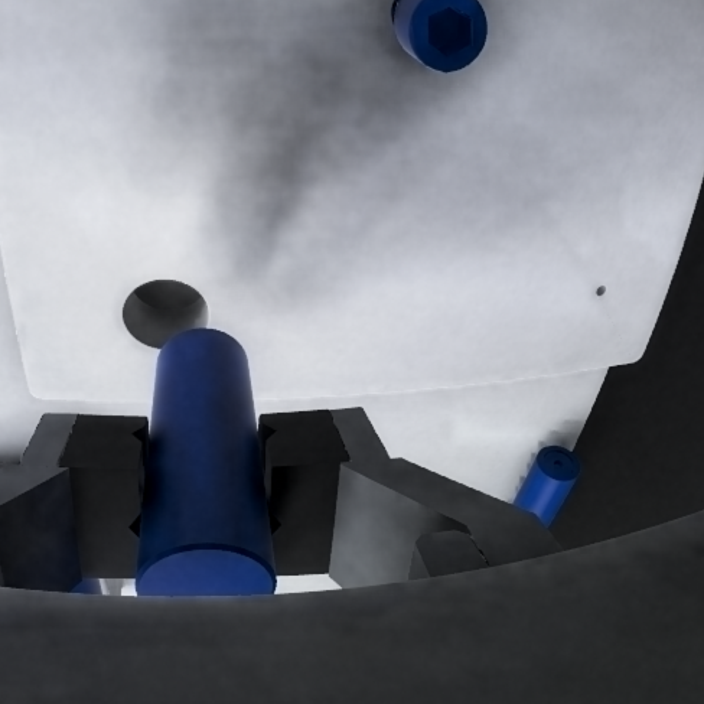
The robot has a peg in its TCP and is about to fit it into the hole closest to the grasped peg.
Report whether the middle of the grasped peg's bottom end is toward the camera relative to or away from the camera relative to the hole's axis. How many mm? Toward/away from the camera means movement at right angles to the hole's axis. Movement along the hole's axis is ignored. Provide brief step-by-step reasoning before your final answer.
Leading end at (202, 366), hole at (165, 315)
Gap along the axis ≈ 16.1 mm
Pushed straight in, it lands at (201, 312)
Its miss has a component of 4.1 px toward the camera
Scale that way ≈ 4.12 px/mm
Offset = 4.1 / 4.12 = 1.0 mm
Answer: Toward, 1.0 mm
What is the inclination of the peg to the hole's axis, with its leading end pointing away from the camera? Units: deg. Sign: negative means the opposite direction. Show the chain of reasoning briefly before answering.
Leading end at (202, 366)
30 mm back along its center line: (204, 482)
If it were straight, that would be at (203, 502)
The difference has a component of 18.5 px toward the camera
At about 4.37 px/mm, that's 18.5 / 4.37 = 4.2 mm
Its tail end leans asin(4.2 / 30) = 8° that way, so its leading end points away from the camera
Answer: +8
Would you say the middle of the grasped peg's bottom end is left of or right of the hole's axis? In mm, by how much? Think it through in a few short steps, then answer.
Leading end at (202, 366), hole at (165, 315)
Gap along the axis ≈ 16.1 mm
Pushed straight in, it lands at (201, 312)
Its miss has a component of 35.7 px right
Scale that way ≈ 5.13 px/mm
Offset = 35.7 / 5.13 = 7.0 mm
Answer: Right, 7.0 mm
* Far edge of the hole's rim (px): (165, 349)
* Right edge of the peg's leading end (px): (248, 367)
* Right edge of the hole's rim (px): (209, 317)
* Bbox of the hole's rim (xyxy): [123, 280, 208, 349]
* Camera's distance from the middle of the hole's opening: 12.8 cm
